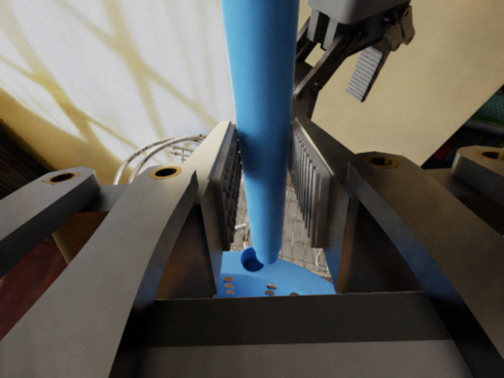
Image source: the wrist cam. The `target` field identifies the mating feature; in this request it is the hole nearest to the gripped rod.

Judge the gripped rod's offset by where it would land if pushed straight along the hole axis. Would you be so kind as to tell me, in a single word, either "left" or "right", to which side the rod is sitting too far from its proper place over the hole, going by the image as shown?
right

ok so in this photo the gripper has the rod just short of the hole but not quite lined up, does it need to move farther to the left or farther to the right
farther to the left

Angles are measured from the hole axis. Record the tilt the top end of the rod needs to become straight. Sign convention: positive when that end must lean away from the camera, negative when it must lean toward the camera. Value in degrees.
-6.2°

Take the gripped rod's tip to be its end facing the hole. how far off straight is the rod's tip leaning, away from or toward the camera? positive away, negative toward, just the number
-6.2°

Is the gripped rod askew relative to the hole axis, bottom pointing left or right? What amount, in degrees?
6.0 degrees right

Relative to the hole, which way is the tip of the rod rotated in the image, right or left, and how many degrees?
Right, 6.0 degrees
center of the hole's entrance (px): (253, 259)
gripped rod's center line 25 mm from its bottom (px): (267, 237)
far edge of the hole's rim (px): (255, 247)
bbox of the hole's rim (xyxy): [241, 247, 265, 271]
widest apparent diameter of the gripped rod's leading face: 23 px
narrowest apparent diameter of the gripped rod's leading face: 21 px
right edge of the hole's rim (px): (265, 261)
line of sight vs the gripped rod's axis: 25.5 degrees
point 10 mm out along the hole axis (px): (253, 255)
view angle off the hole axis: 17.3 degrees
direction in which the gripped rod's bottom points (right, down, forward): [0.06, 0.64, 0.76]

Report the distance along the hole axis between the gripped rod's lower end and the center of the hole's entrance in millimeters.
Unclear from this far: roughly 10 to 32 mm. A closer look would help.
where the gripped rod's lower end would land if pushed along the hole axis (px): (266, 259)
